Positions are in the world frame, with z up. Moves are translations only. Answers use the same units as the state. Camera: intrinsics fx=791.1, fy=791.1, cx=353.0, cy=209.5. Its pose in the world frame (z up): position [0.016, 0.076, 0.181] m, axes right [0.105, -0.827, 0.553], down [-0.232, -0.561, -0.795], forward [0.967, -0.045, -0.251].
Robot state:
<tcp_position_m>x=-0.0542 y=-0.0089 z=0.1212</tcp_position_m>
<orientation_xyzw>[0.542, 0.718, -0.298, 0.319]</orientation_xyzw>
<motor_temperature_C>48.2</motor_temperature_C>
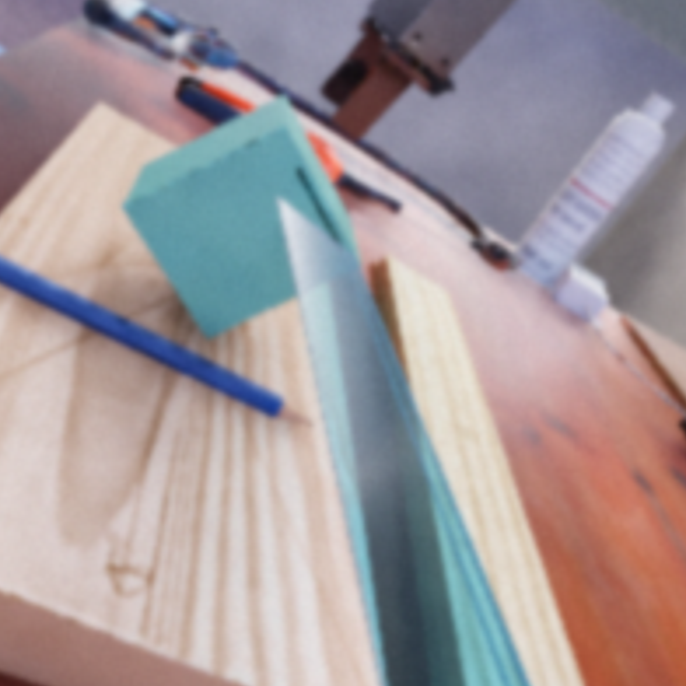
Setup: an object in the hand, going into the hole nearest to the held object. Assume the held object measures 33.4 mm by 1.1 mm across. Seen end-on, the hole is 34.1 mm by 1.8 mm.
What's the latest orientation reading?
[0.542, 0.718, -0.298, 0.319]

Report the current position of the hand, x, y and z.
x=-0.0542 y=-0.0089 z=0.1212
